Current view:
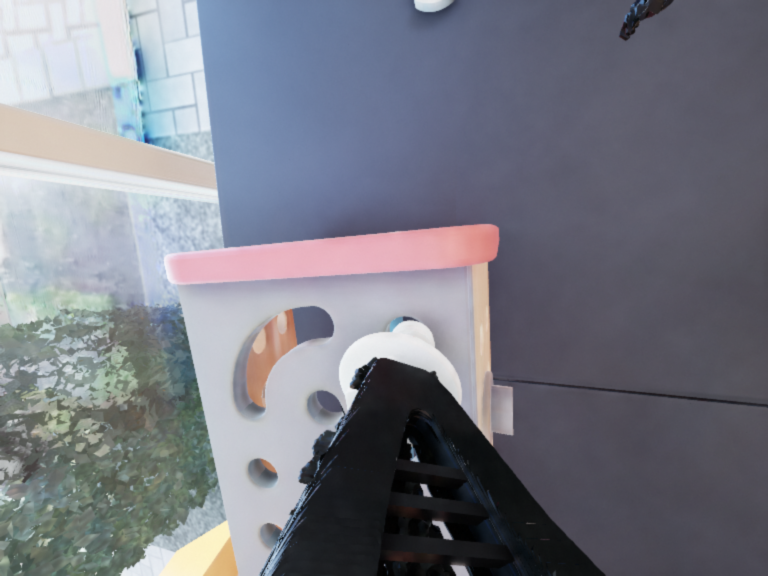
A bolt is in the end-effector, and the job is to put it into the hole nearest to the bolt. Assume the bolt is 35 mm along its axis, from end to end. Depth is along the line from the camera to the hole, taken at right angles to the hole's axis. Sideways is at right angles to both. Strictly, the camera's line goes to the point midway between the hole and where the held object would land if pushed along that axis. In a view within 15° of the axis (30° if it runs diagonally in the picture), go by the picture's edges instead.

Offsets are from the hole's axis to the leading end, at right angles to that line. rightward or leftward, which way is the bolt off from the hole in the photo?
rightward
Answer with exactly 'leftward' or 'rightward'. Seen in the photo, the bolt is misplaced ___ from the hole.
rightward
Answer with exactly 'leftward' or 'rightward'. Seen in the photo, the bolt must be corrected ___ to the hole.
leftward
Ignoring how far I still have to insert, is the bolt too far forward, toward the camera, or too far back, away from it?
It's too far forward.
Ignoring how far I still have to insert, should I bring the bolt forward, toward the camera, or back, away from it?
I should bring it back.
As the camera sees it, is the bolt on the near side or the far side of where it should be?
the near side
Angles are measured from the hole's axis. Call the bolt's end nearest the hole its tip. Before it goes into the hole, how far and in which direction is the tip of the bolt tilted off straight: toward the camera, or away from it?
14° toward the camera
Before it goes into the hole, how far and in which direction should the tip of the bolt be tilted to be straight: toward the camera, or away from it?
14° away from the camera
